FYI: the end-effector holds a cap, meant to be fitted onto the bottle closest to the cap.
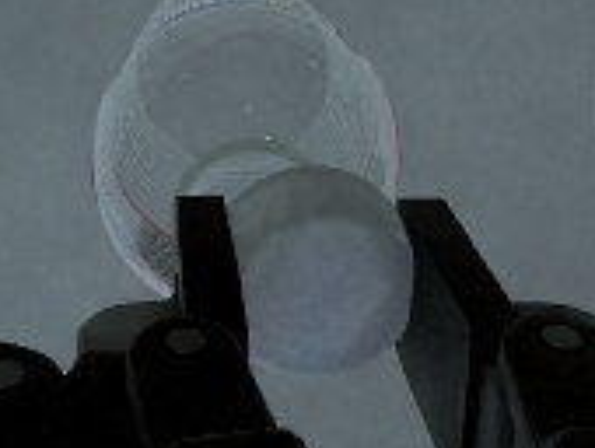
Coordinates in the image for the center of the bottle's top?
(255, 239)

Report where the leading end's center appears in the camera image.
(308, 253)

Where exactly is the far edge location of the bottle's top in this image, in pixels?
(269, 307)

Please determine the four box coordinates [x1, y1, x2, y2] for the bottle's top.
[184, 170, 327, 308]

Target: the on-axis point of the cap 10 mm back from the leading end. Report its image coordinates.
(317, 290)

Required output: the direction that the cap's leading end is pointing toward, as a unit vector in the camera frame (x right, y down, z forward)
[-0.05, -0.30, 0.95]

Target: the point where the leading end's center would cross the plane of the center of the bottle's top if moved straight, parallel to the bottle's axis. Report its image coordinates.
(300, 224)

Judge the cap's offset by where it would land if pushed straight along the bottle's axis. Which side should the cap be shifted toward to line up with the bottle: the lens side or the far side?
the far side

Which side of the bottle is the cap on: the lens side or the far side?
the lens side

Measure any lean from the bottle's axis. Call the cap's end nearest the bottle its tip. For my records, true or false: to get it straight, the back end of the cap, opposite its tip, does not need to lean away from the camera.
True

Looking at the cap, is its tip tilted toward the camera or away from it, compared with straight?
toward

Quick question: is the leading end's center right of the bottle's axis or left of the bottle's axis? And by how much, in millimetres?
right, 7.4 mm

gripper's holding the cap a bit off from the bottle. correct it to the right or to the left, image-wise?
to the left
